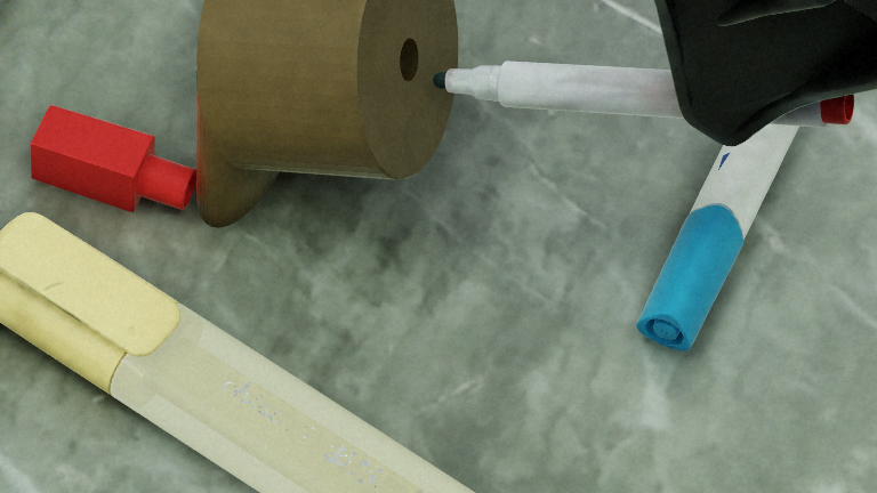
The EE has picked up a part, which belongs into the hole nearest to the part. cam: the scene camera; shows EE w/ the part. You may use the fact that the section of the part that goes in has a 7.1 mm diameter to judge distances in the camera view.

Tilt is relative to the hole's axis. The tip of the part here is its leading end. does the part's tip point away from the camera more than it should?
no
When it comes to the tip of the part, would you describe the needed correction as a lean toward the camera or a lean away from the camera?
Away
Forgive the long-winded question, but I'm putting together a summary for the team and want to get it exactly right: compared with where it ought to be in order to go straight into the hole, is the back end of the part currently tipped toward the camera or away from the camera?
Away
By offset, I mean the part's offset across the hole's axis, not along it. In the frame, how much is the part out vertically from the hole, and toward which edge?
3.7 mm, toward the bottom edge
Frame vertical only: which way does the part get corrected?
Toward the top
